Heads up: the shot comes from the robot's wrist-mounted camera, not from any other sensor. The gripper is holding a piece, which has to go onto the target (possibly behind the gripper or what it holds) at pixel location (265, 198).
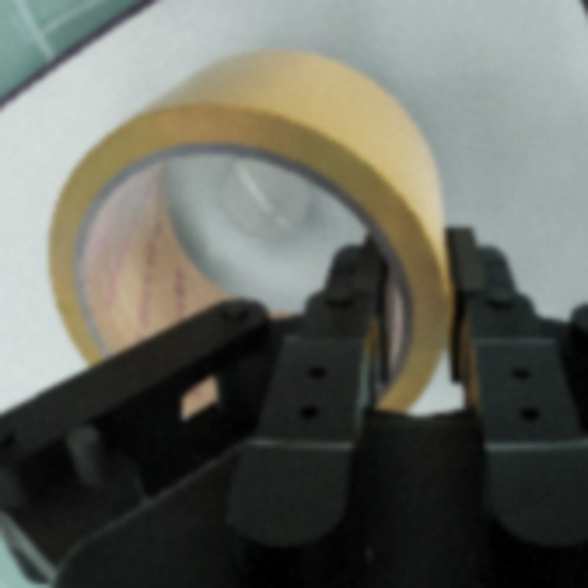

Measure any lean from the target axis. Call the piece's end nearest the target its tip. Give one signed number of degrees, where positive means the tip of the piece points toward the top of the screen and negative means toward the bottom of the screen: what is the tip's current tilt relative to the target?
9
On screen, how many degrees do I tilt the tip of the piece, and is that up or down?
9°, down
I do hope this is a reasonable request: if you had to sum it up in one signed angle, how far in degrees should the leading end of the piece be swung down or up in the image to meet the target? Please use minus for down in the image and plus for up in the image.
-9°
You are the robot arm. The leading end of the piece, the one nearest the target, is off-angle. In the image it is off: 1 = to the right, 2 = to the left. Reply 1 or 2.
1
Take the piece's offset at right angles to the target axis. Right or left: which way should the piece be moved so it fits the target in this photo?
left
